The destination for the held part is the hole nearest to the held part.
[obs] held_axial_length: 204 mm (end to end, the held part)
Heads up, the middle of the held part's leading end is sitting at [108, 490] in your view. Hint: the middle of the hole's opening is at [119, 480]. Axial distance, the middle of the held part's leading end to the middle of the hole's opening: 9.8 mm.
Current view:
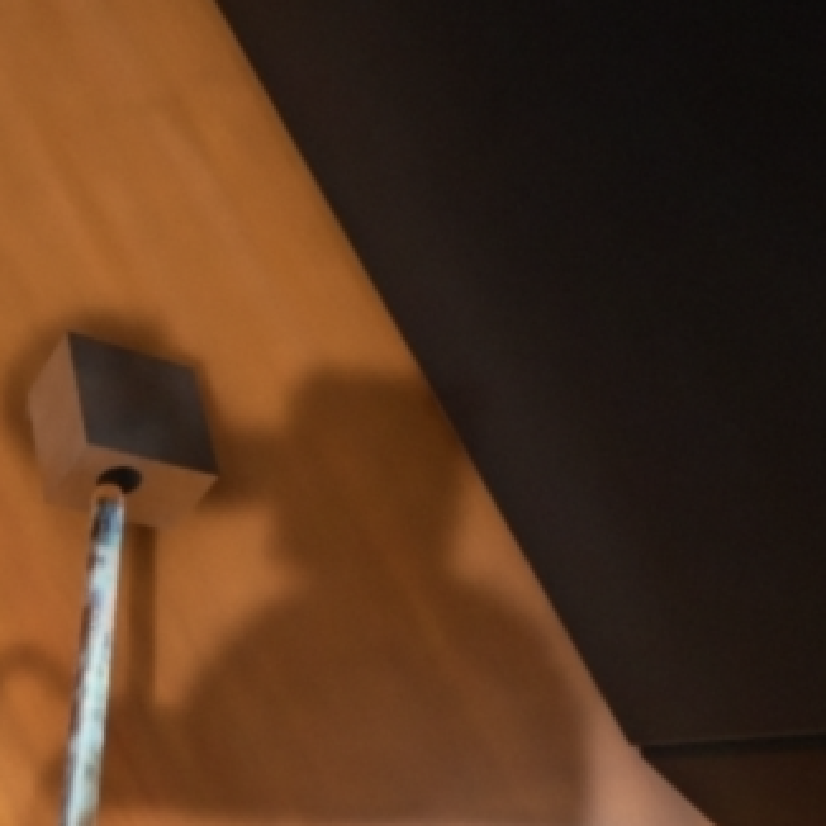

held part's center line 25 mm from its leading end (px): [104, 592]
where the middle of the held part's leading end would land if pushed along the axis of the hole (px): [102, 455]
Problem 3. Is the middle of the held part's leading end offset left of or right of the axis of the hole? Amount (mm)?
2.8 mm left
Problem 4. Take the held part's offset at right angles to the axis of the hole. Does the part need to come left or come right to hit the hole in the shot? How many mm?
Right, 2.8 mm
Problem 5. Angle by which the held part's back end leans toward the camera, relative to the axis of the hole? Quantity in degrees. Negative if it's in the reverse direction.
-2
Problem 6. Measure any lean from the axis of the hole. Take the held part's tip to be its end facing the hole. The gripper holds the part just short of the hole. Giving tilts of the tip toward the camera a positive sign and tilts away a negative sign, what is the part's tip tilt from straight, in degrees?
+2°
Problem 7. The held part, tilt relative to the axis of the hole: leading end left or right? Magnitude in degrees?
10° right
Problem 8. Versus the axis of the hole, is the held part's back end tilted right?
no
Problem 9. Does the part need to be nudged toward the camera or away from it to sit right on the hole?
Away from it
